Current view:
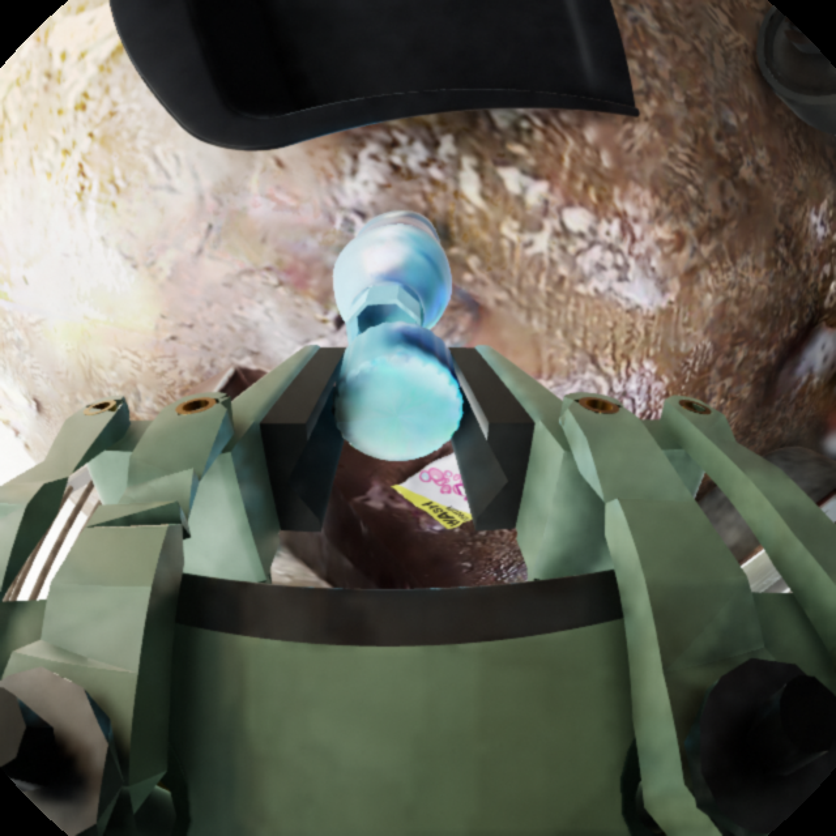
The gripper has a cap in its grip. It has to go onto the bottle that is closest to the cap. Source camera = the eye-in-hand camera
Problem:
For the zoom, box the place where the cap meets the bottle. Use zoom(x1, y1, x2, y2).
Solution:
zoom(300, 260, 490, 450)
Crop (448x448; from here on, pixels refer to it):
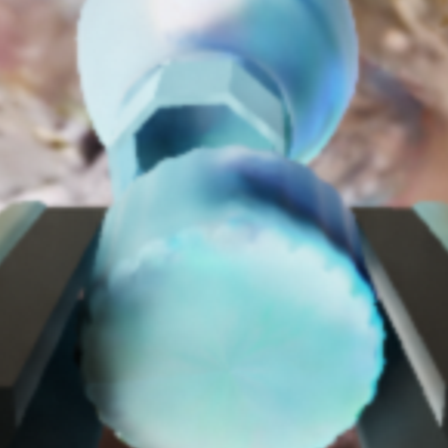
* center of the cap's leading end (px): (230, 268)
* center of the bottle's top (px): (197, 177)
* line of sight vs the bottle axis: 25°
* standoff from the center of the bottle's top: 25.3 mm
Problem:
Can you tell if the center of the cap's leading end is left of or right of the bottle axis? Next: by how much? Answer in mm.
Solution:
5.1 mm right
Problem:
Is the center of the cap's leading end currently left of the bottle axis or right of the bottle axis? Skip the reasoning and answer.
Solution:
right
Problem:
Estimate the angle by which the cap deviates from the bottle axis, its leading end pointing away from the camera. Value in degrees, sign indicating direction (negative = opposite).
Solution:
0
